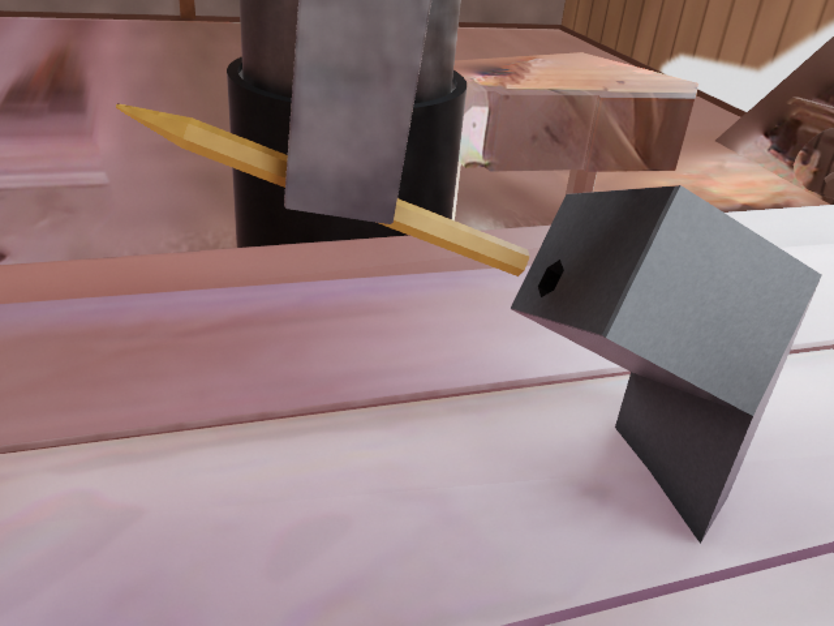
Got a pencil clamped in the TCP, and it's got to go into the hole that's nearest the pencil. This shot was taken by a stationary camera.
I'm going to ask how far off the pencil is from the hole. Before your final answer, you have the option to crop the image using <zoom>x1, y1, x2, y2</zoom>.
<zoom>410, 120, 610, 320</zoom>
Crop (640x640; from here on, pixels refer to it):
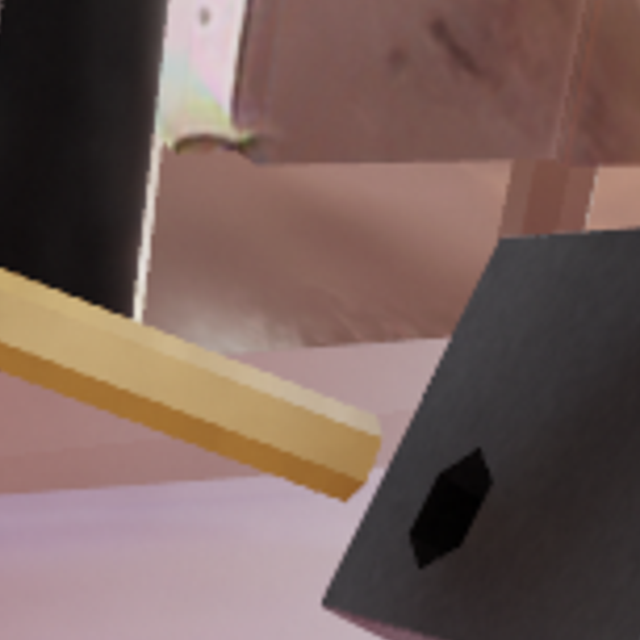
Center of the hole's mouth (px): (449, 508)
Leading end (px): (361, 459)
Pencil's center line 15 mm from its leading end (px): (165, 383)
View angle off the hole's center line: 65 degrees
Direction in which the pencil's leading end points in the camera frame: [0.92, 0.33, 0.21]
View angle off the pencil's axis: 71 degrees
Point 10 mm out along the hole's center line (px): (333, 444)
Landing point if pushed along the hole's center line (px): (447, 506)
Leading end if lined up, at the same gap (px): (363, 461)

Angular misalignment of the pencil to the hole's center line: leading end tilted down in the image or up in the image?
Up

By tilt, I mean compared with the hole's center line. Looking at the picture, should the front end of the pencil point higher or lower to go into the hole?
lower

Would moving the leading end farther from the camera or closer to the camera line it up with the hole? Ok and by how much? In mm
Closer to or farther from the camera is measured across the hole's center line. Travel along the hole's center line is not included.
0 mm
